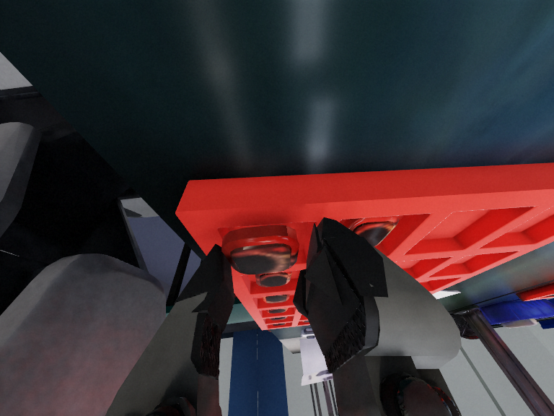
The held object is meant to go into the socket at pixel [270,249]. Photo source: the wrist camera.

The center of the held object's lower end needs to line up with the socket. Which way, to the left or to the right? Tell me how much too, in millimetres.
right, 4.3 mm
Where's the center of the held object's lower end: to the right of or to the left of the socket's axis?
left
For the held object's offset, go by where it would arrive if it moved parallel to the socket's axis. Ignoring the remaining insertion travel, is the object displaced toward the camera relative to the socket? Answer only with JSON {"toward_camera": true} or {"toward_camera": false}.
{"toward_camera": true}
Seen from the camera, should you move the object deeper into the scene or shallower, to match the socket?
Deeper
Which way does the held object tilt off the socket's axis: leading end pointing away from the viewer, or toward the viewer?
toward
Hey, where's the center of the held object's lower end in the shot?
(262, 243)
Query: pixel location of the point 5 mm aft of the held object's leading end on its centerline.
(263, 253)
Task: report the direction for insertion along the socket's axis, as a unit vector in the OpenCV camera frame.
[-0.09, -0.74, 0.67]
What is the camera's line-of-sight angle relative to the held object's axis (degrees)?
64°
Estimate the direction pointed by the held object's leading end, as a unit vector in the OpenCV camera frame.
[-0.10, -0.79, 0.61]
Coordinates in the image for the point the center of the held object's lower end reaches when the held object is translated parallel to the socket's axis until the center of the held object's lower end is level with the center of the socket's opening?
(262, 229)
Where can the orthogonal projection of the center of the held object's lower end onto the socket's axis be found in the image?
(271, 262)
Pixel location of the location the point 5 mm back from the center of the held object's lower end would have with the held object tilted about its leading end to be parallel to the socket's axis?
(262, 253)
